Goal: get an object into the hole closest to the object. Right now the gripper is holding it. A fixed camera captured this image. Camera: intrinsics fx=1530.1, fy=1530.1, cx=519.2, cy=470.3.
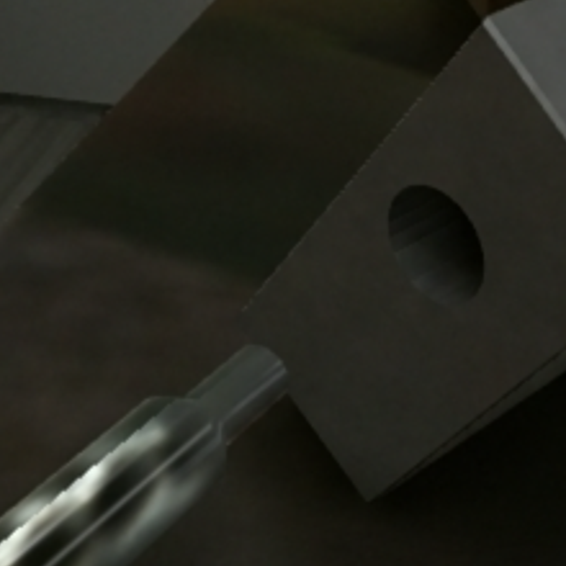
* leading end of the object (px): [263, 371]
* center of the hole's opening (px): [435, 245]
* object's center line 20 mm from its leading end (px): [132, 484]
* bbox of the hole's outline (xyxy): [387, 184, 484, 305]
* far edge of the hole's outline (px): [399, 266]
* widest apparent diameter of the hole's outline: 131 px
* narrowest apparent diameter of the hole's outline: 84 px
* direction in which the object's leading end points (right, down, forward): [0.47, -0.55, 0.69]
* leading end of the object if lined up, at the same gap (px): [243, 351]
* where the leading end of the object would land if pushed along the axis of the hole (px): [454, 262]
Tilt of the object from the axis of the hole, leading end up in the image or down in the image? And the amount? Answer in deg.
8 degrees up
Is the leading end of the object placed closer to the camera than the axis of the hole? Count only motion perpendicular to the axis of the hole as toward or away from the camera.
yes
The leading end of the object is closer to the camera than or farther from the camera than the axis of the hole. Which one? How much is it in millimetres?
1.4 mm closer
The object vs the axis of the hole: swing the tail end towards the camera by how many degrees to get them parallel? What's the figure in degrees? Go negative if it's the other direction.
-8
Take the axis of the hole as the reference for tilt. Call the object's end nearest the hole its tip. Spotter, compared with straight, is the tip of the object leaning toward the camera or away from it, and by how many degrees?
Away from the camera, 8°
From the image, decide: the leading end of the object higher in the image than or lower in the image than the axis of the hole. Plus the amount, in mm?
2.6 mm lower
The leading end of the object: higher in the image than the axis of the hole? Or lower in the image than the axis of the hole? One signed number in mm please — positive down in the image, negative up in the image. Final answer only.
+2.6
